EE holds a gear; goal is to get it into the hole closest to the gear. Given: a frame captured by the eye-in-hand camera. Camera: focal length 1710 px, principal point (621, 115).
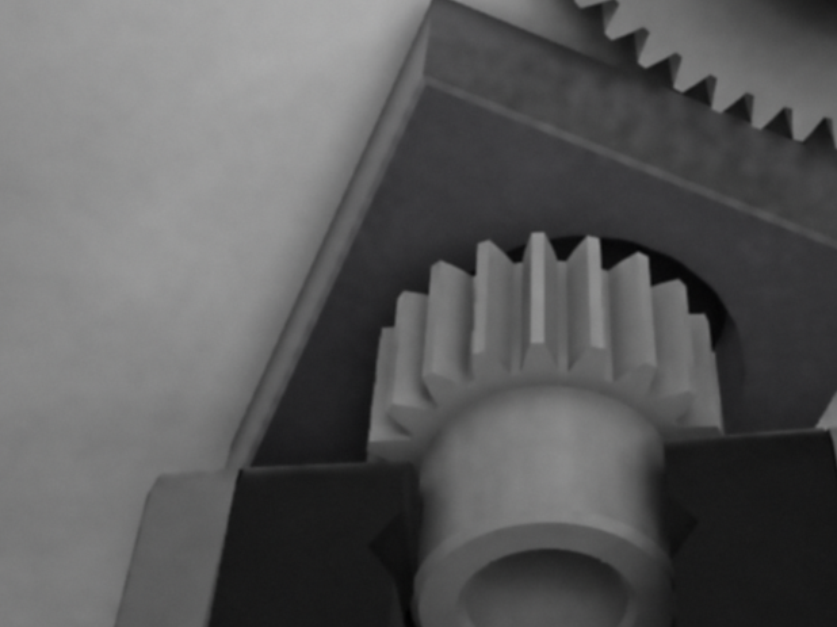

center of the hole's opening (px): (581, 379)
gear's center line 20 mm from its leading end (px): (547, 602)
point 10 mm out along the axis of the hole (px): (584, 462)
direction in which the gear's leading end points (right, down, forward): [-0.04, -0.57, 0.82]

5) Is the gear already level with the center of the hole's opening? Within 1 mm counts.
no
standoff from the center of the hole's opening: 8.6 mm
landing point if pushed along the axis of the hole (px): (546, 297)
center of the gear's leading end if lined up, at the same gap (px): (583, 450)

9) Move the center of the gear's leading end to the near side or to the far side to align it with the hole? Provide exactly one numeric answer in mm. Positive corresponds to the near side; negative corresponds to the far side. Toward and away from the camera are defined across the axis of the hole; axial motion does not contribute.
-7.2

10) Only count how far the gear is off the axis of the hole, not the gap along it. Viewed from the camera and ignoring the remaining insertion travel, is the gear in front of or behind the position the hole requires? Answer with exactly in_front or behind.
in_front

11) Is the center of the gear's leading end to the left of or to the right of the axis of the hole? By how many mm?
left, 2.4 mm

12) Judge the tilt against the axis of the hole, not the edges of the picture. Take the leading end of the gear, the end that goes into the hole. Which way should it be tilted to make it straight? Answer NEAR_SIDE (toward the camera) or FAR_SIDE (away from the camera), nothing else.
FAR_SIDE

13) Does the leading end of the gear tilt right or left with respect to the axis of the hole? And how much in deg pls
0°

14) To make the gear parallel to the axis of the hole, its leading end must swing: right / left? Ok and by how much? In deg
0°
